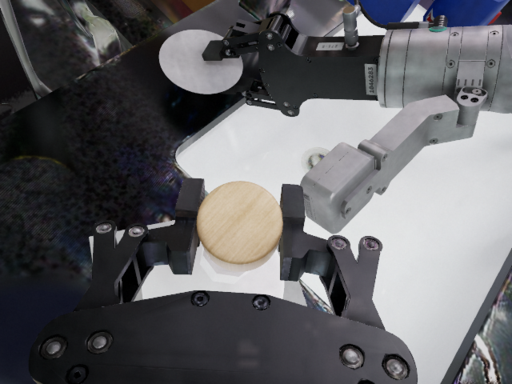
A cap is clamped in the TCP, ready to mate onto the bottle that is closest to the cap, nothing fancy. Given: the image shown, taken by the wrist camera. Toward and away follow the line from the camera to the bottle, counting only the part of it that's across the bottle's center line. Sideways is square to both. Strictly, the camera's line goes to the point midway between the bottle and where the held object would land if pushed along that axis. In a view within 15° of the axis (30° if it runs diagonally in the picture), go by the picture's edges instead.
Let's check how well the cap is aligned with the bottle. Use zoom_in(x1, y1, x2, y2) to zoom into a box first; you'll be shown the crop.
zoom_in(200, 180, 320, 300)
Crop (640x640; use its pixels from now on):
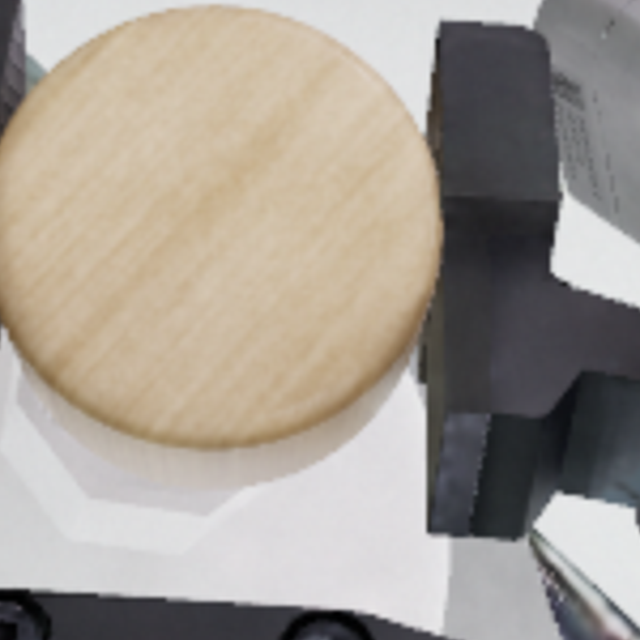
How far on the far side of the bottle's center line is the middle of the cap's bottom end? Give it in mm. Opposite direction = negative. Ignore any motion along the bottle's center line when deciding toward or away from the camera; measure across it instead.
-0.2
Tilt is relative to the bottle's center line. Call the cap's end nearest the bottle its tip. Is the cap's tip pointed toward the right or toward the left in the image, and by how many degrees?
Toward the right, 8°
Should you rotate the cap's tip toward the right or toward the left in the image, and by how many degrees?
Toward the left, 8°
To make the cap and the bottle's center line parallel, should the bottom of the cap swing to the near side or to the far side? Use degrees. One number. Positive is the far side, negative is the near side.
-9
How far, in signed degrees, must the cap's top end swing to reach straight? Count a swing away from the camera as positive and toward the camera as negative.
+9°
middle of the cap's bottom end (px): (215, 280)
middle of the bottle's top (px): (165, 367)
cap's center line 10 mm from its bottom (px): (213, 240)
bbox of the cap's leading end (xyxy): [5, 84, 424, 491]
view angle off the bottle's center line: 20 degrees
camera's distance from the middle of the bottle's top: 17.2 cm
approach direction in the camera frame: [-0.22, 0.43, 0.88]
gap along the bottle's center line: 21.2 mm
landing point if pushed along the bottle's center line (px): (166, 370)
